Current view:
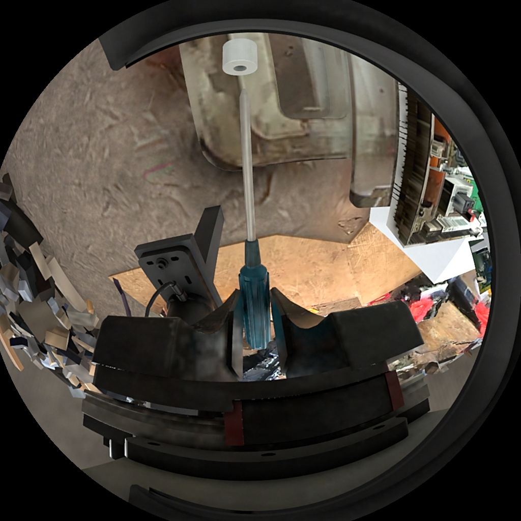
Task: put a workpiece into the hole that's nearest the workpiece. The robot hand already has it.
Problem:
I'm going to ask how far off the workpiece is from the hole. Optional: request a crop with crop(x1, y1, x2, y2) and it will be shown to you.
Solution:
crop(180, 40, 290, 150)
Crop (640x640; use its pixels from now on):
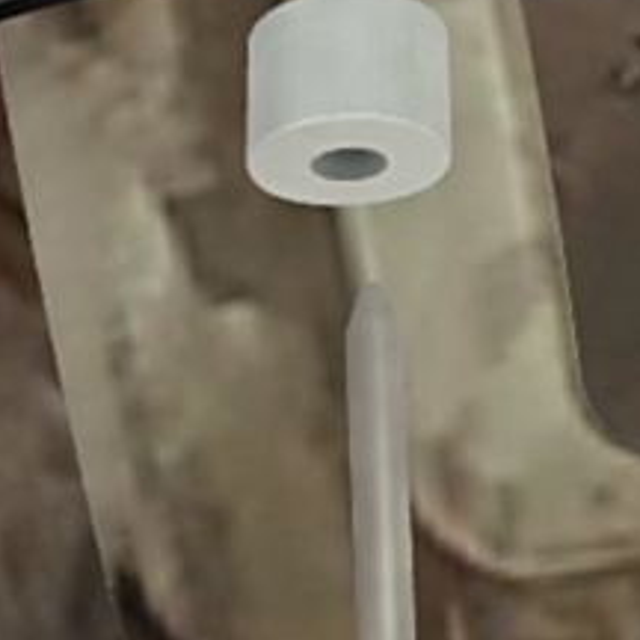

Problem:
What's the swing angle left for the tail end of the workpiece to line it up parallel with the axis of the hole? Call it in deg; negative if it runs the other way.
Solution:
0

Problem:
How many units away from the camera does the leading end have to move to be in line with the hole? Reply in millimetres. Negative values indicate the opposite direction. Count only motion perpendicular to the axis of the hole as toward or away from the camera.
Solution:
-8.6

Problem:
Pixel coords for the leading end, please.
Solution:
(371, 281)

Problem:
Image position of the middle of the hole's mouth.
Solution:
(349, 164)

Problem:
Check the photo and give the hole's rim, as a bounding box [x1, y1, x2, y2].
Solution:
[309, 147, 389, 181]

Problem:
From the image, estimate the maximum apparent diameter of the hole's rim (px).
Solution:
79

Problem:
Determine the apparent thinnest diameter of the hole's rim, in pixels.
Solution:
33

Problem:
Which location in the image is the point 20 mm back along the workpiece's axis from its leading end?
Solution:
(378, 455)

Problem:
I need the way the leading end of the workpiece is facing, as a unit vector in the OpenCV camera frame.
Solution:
[-0.04, -0.89, -0.46]

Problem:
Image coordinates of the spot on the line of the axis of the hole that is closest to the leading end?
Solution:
(350, 248)

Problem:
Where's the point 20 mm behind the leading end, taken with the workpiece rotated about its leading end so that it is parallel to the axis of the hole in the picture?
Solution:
(376, 455)

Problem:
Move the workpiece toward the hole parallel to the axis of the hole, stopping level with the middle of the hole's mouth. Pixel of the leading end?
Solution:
(369, 201)
